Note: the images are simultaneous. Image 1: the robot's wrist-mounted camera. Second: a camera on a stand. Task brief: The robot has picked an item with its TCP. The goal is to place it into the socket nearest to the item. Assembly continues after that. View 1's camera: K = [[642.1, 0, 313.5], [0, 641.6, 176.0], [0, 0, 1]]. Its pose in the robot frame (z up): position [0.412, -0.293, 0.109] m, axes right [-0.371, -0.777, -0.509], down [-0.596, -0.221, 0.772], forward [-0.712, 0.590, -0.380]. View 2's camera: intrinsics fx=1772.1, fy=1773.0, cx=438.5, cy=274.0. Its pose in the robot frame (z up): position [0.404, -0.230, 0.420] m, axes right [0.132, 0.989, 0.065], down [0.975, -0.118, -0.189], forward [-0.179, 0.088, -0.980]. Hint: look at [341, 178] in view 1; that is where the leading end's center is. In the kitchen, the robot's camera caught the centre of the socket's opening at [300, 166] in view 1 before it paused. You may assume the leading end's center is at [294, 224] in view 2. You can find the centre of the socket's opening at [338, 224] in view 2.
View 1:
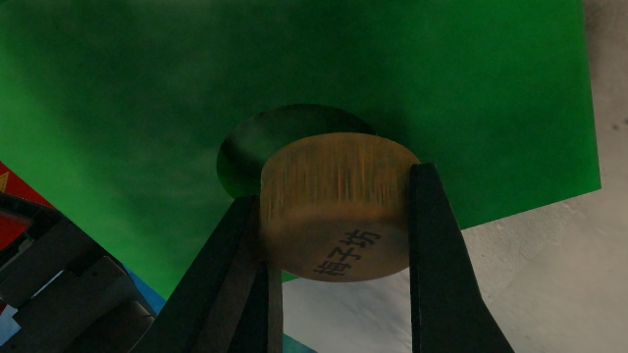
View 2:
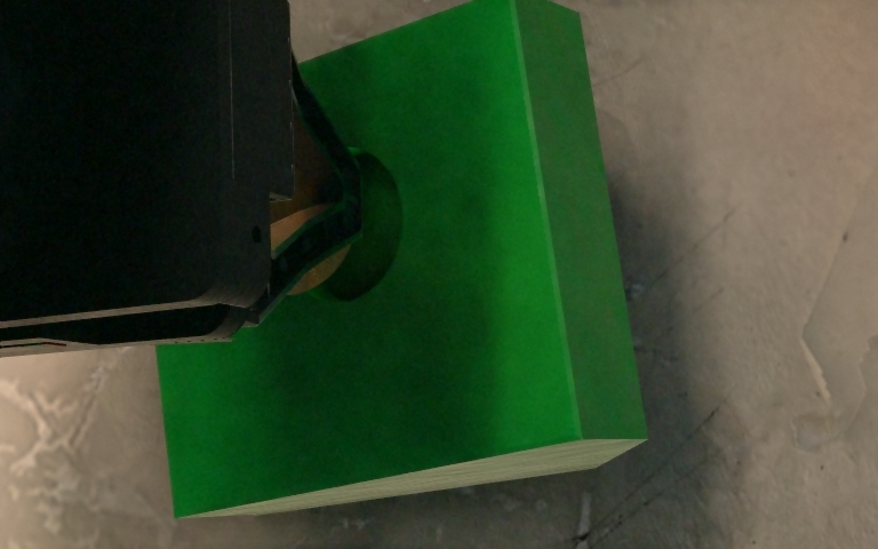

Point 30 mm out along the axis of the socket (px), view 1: [312, 301]
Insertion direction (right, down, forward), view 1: [-0.08, -0.74, 0.66]
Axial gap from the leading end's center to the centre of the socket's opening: 5.2 mm
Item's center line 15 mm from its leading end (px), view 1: [343, 251]

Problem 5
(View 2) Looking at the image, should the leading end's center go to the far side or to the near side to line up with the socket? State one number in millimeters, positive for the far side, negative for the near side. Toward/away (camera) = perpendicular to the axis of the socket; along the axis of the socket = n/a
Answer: -7.4

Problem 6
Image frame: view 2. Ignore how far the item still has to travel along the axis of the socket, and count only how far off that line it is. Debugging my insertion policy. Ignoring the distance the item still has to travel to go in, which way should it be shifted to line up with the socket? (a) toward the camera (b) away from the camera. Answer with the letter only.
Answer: a

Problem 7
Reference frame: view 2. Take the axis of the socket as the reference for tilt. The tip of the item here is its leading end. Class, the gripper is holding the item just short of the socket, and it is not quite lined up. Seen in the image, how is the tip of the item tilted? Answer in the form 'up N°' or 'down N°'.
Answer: down 10°

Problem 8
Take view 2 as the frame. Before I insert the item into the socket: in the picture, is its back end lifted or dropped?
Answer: Lifted
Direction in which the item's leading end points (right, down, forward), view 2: [0.45, 0.23, 0.86]

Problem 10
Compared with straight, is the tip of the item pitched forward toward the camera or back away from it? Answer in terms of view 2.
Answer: The tip is pitched back away from the camera.

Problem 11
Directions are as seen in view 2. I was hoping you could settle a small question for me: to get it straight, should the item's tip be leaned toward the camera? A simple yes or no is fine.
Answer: Yes
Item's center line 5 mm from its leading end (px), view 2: [281, 218]
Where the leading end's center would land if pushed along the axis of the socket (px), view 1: [339, 158]
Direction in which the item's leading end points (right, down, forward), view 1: [0.00, -0.85, 0.52]
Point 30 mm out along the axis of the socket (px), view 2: [244, 208]
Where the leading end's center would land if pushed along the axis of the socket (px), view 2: [310, 227]

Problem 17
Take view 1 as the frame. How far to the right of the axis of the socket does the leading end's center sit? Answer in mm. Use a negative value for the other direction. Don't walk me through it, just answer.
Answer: 7.5

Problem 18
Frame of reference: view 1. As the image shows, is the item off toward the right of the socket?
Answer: Yes
